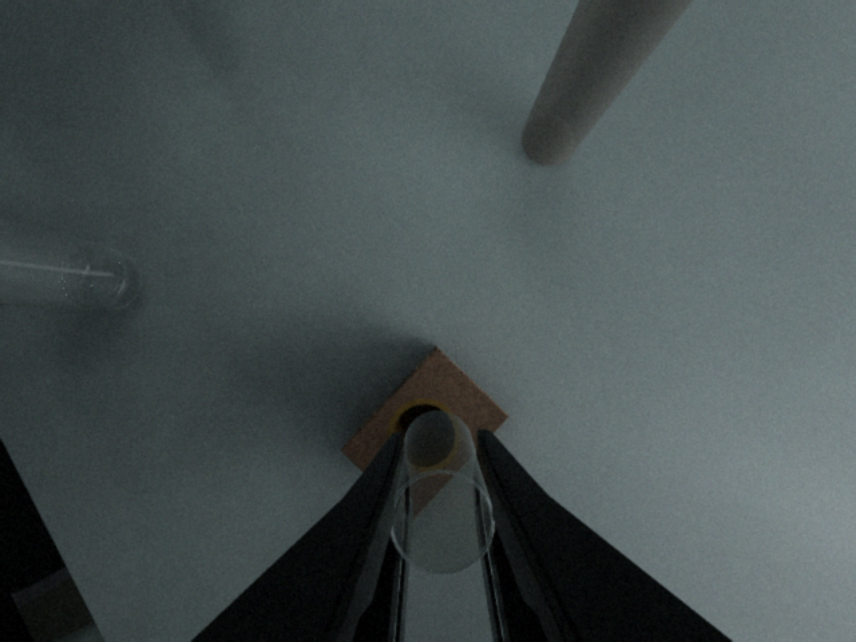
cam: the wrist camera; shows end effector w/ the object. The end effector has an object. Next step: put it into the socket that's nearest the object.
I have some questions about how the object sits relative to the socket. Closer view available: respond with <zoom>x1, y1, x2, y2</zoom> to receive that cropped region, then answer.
<zoom>310, 350, 530, 570</zoom>
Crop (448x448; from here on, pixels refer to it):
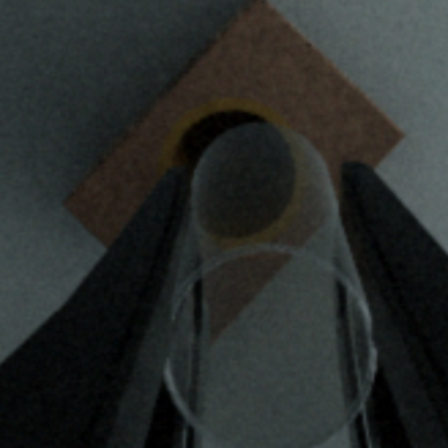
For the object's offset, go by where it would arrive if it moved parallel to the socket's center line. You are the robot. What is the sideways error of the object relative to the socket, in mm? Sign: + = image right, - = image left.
+5.2 mm
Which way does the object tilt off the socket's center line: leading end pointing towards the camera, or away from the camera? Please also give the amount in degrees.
3.5° towards
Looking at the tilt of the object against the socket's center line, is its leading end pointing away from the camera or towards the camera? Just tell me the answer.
towards
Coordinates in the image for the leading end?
(261,191)
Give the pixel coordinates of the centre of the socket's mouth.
(232,173)
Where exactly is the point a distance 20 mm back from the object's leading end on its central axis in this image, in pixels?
(264,252)
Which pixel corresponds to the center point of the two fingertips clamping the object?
(261,203)
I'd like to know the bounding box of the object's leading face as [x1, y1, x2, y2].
[192, 122, 331, 260]
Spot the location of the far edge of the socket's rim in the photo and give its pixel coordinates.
(232,238)
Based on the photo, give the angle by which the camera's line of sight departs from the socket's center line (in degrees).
18.2
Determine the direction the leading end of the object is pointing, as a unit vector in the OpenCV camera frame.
[0.02, -0.02, 1.00]
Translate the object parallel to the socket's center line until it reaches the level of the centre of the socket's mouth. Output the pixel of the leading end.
(259,164)
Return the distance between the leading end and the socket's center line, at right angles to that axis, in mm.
5.6
